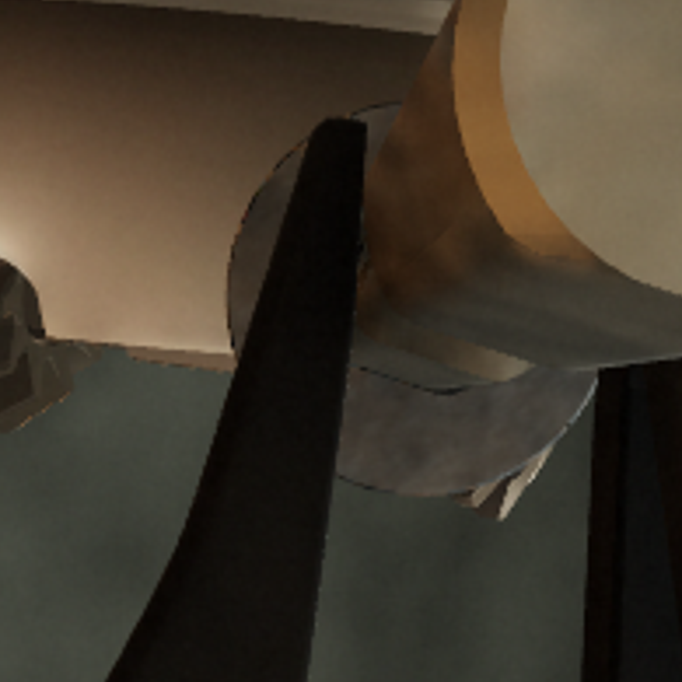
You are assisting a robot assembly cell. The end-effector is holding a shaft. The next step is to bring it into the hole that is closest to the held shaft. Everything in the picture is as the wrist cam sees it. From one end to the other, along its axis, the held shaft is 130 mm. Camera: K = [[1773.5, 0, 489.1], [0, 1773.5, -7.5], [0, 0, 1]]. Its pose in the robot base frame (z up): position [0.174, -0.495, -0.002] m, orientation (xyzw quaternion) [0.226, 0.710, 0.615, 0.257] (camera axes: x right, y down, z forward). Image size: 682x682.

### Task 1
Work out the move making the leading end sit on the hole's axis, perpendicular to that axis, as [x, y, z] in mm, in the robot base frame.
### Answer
[-0.4, 0.3, 0.2]
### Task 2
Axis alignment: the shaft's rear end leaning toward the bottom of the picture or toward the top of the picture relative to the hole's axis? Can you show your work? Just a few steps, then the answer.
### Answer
Leading end at (409, 298)
50 mm back along its center line: (466, 258)
If it were straight, that would be at (359, 334)
The difference has a component of 76.1 px toward the top of the picture
At about 12.86 px/mm, that's 76.1 / 12.86 = 5.9 mm
Its rear end leans asin(5.9 / 50) = 7° that way, so its leading end points toward the bottom of the picture
Final answer: Up
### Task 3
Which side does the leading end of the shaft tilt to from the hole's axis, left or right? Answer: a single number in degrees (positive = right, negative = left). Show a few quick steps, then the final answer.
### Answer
Leading end at (409, 298)
50 mm back along its center line: (466, 258)
If it were straight, that would be at (359, 334)
The difference has a component of 105.1 px right
At about 12.67 px/mm, that's 105.1 / 12.67 = 8.3 mm
Its rear end leans asin(8.3 / 50) = 10° that way, so its leading end points left
Final answer: -10
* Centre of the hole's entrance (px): (420, 295)
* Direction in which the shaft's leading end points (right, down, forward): [-0.13, 0.23, 0.96]
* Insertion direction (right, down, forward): [0.03, 0.11, 0.99]
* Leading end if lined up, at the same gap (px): (413, 300)
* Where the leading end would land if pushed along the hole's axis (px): (416, 293)
